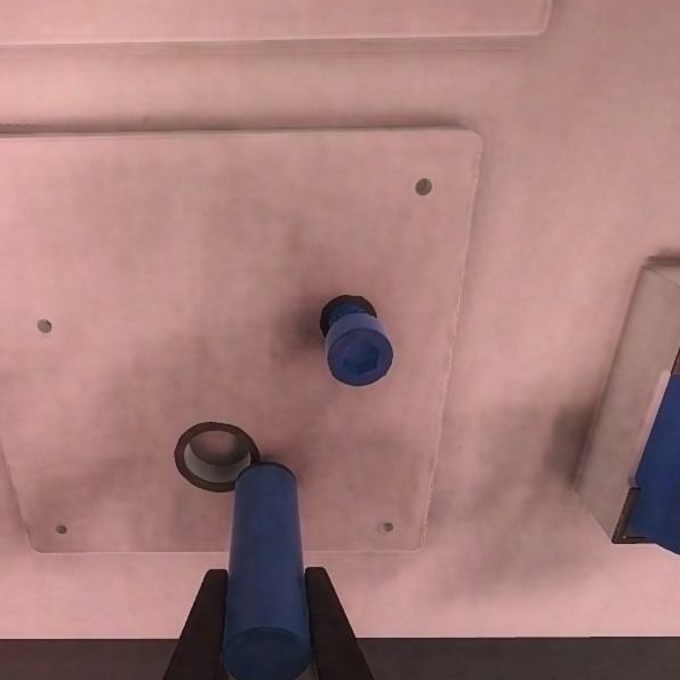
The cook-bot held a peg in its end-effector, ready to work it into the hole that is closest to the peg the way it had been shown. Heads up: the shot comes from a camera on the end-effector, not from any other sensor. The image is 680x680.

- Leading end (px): (266,485)
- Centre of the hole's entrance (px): (217,458)
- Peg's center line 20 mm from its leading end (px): (266,541)
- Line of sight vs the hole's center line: 37°
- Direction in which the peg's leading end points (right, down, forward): [-0.01, -0.44, 0.90]
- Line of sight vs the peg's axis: 38°
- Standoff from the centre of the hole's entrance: 3 mm
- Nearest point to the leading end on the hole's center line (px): (216,464)
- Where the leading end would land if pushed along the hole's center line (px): (266,479)
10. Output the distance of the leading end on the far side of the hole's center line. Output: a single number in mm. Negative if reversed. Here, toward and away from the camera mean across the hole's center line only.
5
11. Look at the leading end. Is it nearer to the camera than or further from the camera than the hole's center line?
Further
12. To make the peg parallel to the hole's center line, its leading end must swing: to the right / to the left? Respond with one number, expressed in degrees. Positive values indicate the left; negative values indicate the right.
-1
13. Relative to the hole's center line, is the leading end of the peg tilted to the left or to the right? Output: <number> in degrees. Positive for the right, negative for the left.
-1
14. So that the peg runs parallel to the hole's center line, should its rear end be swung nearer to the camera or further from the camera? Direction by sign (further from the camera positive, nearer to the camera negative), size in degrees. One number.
1
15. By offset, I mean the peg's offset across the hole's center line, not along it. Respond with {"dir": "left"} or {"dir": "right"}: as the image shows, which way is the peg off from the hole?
{"dir": "right"}
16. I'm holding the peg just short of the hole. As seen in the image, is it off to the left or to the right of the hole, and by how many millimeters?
To the right, 13 mm
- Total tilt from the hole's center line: 2°
